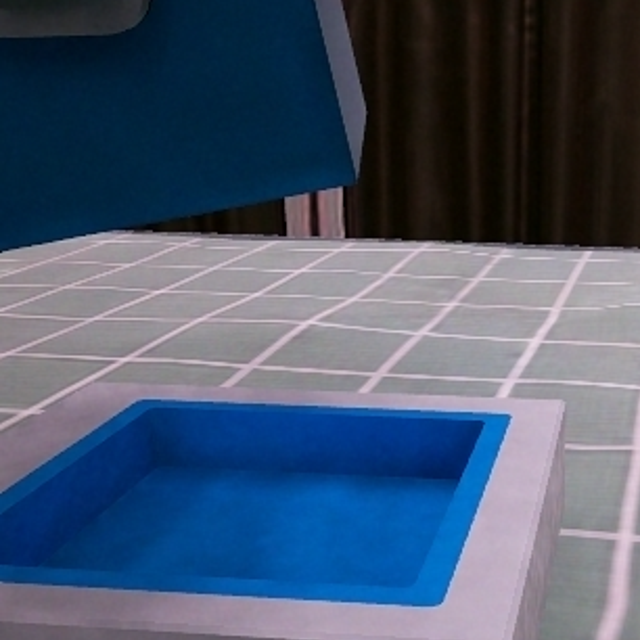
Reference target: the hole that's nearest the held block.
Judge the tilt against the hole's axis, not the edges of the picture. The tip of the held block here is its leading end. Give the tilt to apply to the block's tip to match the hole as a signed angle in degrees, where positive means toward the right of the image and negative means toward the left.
-12°
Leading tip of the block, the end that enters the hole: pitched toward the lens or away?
Away
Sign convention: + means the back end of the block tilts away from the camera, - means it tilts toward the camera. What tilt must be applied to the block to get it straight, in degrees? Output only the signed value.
+4
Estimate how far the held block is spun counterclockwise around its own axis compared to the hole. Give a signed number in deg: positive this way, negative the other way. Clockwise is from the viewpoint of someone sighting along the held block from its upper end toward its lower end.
12
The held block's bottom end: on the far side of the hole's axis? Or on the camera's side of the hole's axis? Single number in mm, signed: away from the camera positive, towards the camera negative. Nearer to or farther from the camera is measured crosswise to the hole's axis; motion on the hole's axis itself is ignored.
33.4
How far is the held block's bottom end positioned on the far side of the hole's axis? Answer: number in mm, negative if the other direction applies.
33.4
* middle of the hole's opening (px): [255, 479]
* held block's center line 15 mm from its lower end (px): [155, 89]
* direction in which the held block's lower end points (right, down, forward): [0.16, 0.89, 0.43]
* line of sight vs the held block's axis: 80 degrees
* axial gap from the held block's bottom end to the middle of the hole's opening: 43.9 mm
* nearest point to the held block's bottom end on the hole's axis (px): [233, 200]
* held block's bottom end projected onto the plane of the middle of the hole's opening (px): [205, 416]
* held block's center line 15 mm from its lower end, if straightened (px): [174, 86]
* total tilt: 12 degrees
